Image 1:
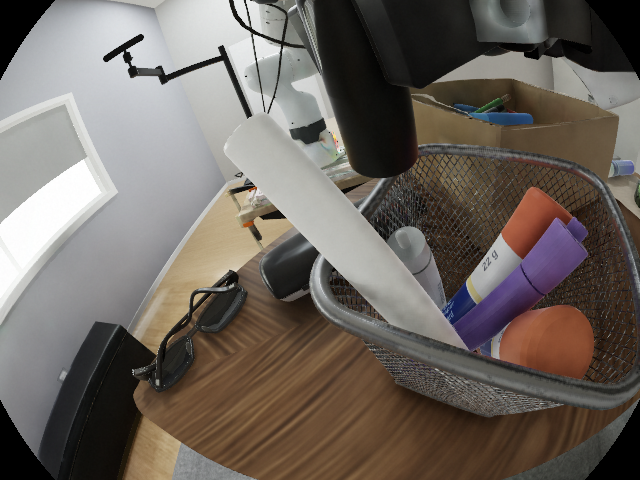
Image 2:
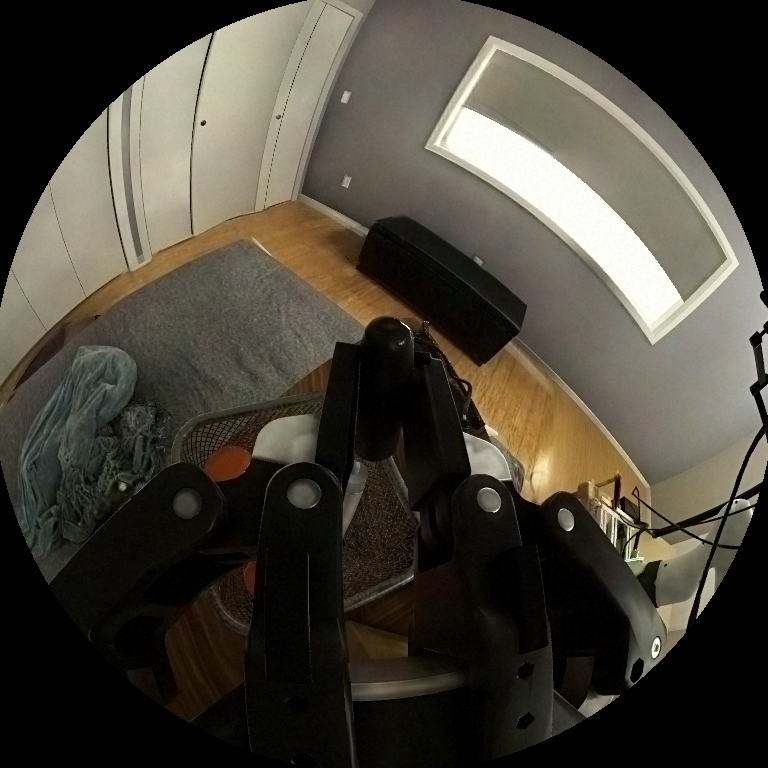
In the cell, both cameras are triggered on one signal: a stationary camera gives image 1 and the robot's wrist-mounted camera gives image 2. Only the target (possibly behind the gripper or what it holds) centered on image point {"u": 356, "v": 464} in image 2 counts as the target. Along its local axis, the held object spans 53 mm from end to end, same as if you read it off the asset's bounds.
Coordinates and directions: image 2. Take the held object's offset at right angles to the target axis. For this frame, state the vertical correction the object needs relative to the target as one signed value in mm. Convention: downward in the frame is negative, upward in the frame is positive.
-2 mm

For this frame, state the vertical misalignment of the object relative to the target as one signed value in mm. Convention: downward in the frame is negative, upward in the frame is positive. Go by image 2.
+2 mm

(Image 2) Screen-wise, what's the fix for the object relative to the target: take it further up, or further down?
Take it further down on the screen.

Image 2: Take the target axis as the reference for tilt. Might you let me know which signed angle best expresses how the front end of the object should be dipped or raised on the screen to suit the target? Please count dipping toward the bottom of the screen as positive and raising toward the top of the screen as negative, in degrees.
-10°

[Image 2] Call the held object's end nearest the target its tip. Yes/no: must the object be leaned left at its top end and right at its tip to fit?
no

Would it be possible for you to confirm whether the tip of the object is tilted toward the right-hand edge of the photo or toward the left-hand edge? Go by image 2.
It is tilted toward the right-hand edge.

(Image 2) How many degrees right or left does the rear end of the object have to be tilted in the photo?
12° right.
